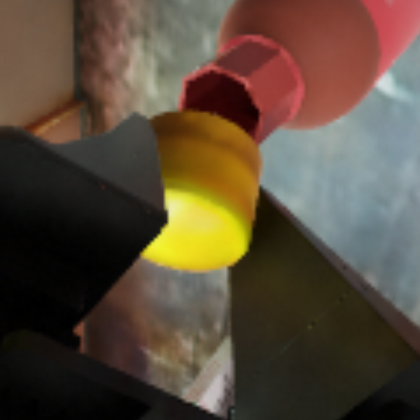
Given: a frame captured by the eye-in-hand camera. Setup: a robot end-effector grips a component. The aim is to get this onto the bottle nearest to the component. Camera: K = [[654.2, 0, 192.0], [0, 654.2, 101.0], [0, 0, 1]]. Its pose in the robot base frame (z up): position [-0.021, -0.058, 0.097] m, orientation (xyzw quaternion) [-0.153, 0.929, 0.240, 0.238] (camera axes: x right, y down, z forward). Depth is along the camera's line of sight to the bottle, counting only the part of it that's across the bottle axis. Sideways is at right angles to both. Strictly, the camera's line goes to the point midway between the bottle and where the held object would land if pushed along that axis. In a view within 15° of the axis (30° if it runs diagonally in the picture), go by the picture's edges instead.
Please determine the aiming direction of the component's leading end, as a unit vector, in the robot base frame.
[0.37, -0.26, -0.89]
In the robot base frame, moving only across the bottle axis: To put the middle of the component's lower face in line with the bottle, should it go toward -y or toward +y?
-y
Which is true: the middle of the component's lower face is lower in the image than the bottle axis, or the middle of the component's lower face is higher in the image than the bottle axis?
lower
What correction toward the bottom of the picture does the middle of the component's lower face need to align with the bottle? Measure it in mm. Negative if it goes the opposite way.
-4
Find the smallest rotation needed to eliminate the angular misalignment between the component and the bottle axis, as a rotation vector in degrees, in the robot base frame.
[15, 22, 0]
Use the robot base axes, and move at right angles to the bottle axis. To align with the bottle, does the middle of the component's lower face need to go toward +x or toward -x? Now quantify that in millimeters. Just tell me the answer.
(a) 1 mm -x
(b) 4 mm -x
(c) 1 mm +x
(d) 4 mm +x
d
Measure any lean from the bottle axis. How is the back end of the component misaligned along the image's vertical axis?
Tilted down
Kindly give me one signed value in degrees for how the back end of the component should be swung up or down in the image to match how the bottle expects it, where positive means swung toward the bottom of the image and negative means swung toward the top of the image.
-26°
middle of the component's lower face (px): (198, 150)
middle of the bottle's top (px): (219, 112)
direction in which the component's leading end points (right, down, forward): [0.20, -0.70, 0.69]
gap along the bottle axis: 18 mm
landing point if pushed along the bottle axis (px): (230, 123)
